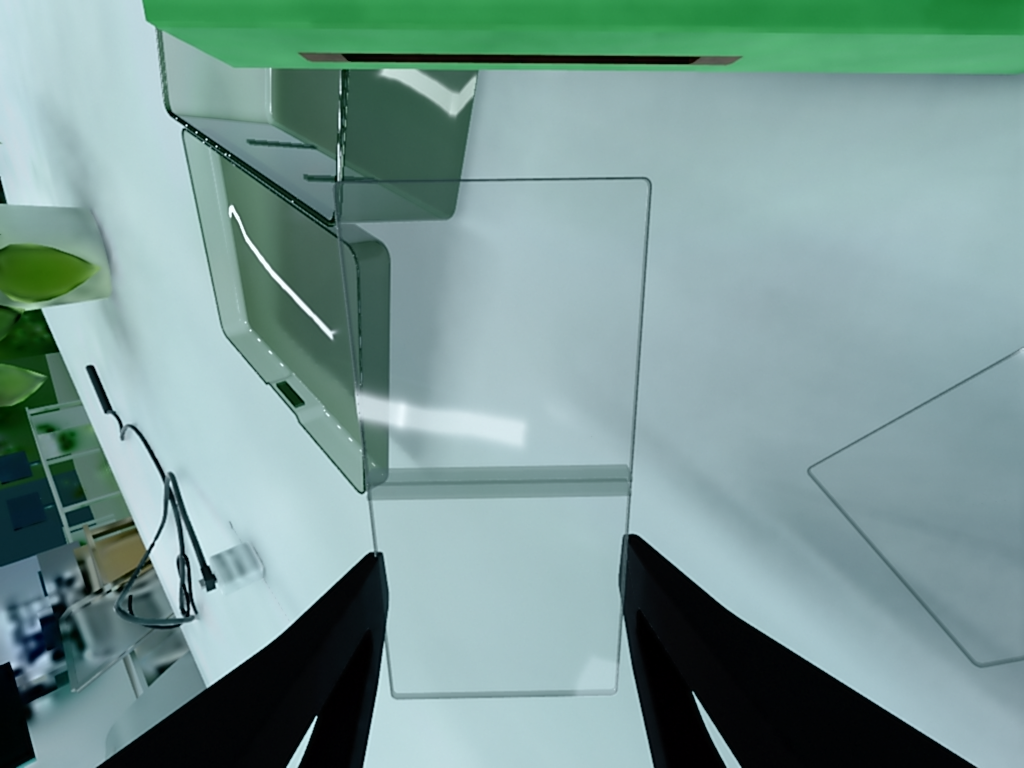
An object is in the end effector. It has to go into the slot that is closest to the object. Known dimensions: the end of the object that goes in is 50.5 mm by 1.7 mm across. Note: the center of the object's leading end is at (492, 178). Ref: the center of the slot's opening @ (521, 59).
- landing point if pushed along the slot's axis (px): (491, 54)
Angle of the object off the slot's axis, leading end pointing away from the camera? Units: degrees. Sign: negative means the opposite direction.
0
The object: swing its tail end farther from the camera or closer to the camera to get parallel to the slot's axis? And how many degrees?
0°
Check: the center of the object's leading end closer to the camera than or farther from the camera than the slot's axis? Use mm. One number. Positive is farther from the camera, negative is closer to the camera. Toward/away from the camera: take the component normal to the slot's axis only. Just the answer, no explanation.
-2.3
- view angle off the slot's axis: 77°
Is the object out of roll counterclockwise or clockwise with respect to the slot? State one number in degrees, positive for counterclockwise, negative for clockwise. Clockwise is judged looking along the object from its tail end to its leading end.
1
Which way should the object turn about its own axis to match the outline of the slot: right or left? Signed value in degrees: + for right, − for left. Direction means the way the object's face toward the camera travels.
1
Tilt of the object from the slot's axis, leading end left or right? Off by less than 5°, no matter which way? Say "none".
none
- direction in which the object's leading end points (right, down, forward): [-0.01, -0.95, -0.32]
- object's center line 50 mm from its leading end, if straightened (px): (494, 463)
